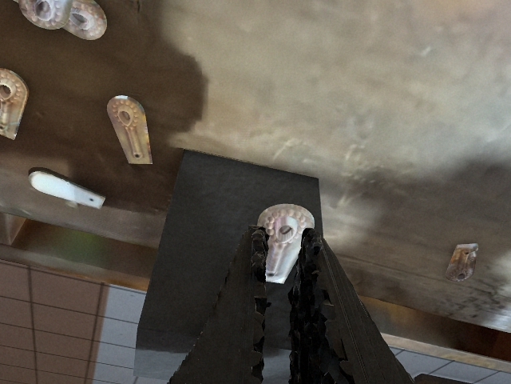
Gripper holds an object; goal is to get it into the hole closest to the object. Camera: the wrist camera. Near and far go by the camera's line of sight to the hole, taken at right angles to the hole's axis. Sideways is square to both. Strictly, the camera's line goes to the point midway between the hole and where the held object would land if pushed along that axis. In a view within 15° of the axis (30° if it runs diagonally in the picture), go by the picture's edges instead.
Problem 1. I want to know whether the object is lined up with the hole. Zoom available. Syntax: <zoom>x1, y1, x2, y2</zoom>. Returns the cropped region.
<zoom>210, 170, 380, 340</zoom>
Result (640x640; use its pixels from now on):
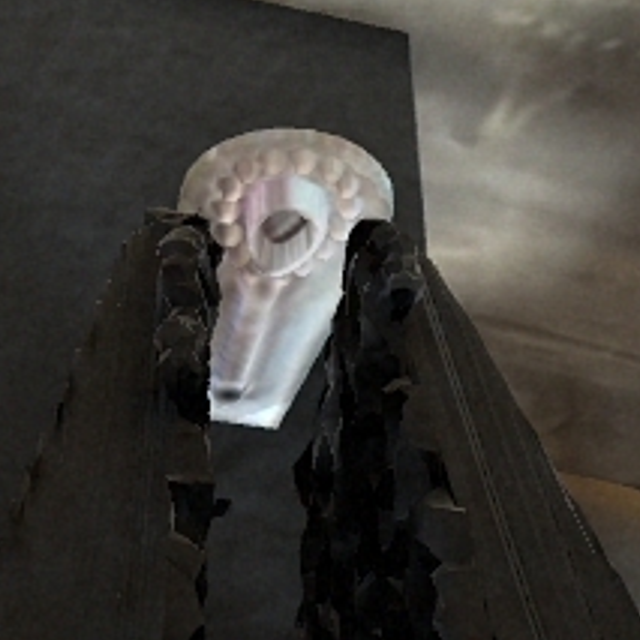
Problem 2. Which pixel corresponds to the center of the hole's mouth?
(147, 504)
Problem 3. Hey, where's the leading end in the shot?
(214, 415)
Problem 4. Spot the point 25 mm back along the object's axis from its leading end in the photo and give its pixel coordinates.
(298, 174)
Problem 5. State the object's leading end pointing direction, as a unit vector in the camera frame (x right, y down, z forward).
[-0.16, 0.68, 0.71]
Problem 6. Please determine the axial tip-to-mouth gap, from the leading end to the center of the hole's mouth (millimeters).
11 mm
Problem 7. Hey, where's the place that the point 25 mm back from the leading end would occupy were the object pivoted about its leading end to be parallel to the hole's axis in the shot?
(332, 182)
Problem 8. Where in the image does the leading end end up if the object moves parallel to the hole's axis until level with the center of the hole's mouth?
(175, 492)
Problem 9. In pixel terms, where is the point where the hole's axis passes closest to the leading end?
(185, 428)
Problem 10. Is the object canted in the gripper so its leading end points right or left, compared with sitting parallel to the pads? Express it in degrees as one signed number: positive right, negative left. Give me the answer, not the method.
-3
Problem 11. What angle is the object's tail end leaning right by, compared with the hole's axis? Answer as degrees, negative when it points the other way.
-4
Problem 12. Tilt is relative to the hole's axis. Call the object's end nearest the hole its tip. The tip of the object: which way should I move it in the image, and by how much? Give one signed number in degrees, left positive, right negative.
4°
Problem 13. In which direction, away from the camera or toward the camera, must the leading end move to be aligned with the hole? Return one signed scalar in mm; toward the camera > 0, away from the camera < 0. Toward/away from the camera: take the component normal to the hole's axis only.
+2
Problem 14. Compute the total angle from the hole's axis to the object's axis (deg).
5°
